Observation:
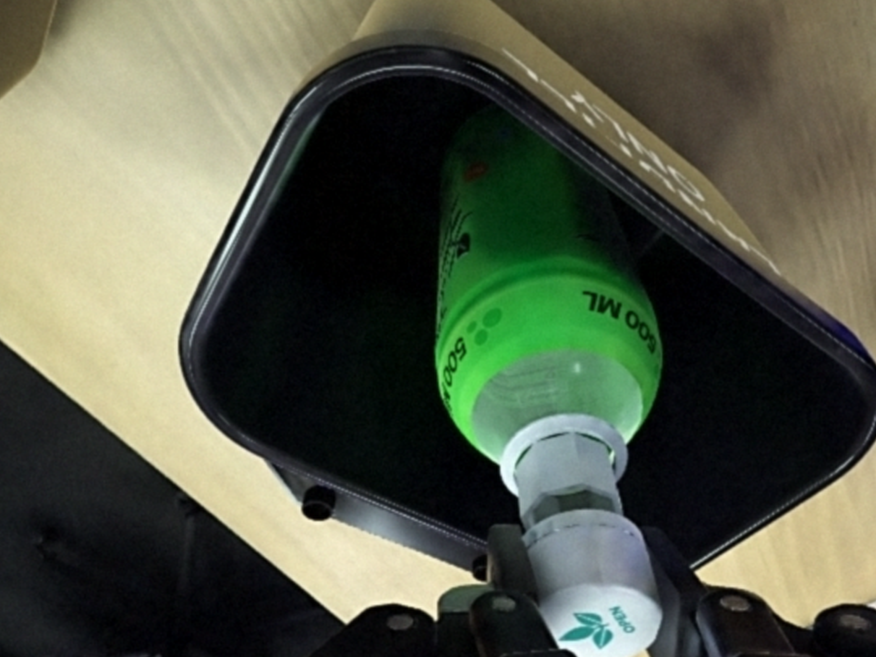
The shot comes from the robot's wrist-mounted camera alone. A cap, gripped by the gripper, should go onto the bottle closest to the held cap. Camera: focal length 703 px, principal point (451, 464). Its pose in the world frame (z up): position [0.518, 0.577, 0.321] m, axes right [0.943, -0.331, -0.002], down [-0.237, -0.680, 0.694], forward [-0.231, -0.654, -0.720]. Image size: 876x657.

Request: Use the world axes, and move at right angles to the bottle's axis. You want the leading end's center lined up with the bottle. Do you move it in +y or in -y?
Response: +y
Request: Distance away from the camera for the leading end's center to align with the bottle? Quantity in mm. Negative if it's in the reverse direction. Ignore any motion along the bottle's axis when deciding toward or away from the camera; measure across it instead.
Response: -2.9
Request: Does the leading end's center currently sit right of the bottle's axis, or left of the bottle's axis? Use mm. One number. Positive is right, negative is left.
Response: 0.0
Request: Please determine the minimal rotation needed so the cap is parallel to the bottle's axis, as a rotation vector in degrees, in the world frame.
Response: [2, -1, 0]
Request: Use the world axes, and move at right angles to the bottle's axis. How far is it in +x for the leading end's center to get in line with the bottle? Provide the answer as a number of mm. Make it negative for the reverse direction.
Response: 0.3
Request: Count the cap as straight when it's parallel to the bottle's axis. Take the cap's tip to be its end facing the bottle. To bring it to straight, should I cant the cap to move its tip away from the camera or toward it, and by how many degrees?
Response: Tip toward the camera, 2.0°
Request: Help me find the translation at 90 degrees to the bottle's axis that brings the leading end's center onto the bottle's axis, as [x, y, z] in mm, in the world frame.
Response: [0.3, 2.9, 0.0]
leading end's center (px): (578, 553)
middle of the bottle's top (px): (572, 520)
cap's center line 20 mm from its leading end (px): (592, 626)
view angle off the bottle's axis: 49.2°
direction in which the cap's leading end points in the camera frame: [-0.01, -0.67, 0.75]
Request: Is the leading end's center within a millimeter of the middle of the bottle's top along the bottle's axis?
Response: no
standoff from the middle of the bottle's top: 7.7 mm
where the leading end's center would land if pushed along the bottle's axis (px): (574, 528)
